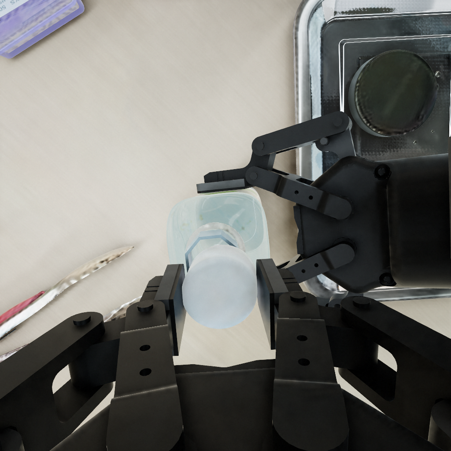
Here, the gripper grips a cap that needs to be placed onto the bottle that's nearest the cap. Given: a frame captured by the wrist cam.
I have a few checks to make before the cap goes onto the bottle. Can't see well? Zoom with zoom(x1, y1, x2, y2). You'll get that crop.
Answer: zoom(150, 220, 270, 340)
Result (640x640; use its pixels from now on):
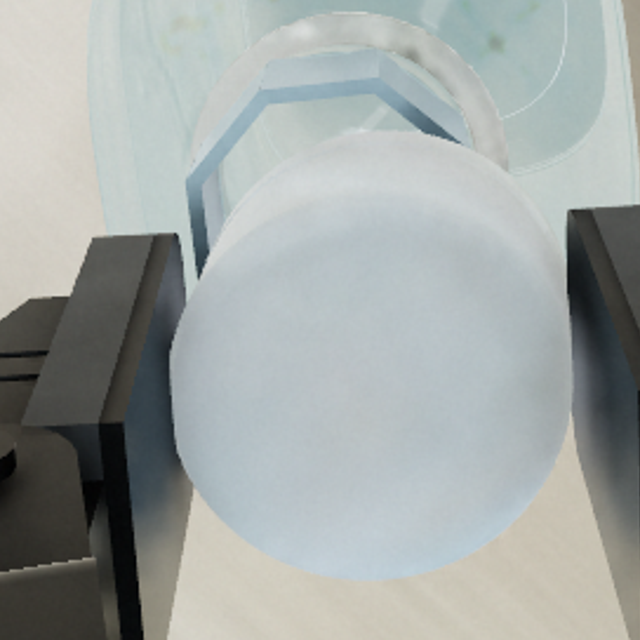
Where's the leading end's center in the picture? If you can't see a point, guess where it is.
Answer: (386, 308)
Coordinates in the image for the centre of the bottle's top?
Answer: (336, 223)
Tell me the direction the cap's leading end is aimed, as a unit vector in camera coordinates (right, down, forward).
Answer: [-0.03, -0.18, 0.98]
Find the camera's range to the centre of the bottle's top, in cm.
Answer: 17.0 cm
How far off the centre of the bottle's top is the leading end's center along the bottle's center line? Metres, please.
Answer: Can't tell exactly when looking along the axis: roughly 0.0000 to 0.0180 m. A side view would settle it.
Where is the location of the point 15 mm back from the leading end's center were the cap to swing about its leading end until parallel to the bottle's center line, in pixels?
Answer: (388, 363)
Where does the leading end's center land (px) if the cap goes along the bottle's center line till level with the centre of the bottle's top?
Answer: (385, 290)
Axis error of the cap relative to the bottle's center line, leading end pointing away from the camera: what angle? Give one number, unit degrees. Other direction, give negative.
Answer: -2
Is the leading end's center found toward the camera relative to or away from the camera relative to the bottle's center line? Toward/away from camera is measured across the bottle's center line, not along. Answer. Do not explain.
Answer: away
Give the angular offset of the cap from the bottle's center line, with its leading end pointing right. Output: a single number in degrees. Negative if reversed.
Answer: -1
